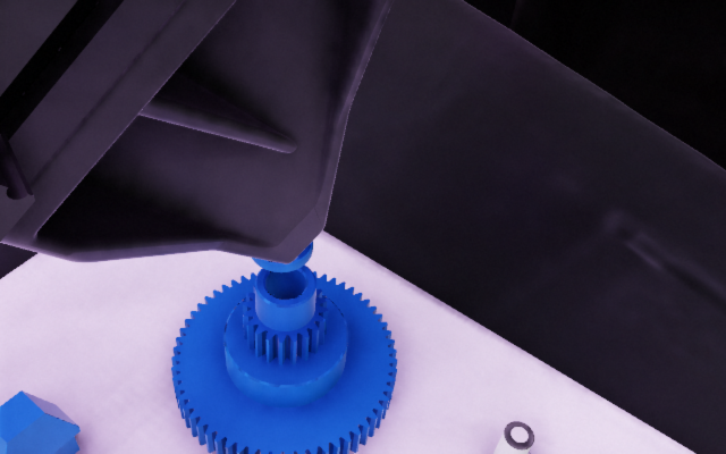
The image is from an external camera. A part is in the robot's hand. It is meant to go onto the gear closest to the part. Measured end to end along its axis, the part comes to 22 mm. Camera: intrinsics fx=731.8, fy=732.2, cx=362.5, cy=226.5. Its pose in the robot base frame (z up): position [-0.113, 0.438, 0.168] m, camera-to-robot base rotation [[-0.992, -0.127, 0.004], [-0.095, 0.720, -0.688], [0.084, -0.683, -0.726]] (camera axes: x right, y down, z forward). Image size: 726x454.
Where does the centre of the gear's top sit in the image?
(285, 281)
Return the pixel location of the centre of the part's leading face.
(281, 249)
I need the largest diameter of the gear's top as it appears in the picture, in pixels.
62 px
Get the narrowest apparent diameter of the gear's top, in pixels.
48 px
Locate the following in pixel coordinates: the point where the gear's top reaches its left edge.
(254, 281)
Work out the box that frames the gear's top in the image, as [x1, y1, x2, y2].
[254, 258, 316, 306]
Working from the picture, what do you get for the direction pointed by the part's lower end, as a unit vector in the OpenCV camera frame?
[-0.09, 0.67, 0.74]
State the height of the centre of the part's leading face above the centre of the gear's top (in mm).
15.8 mm
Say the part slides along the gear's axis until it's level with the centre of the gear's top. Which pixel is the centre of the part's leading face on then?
(280, 291)
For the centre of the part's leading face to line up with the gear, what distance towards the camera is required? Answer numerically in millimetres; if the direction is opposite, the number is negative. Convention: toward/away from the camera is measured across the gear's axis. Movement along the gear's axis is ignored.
-3.1
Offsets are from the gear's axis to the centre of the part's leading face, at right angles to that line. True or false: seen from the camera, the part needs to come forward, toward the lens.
False
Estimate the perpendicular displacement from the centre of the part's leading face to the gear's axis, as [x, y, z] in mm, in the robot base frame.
[-0.7, -3.3, 0.0]
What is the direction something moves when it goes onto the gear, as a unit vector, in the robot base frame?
[0.00, 0.00, -1.00]
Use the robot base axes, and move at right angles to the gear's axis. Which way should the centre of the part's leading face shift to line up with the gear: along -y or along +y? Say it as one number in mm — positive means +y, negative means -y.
-3.3
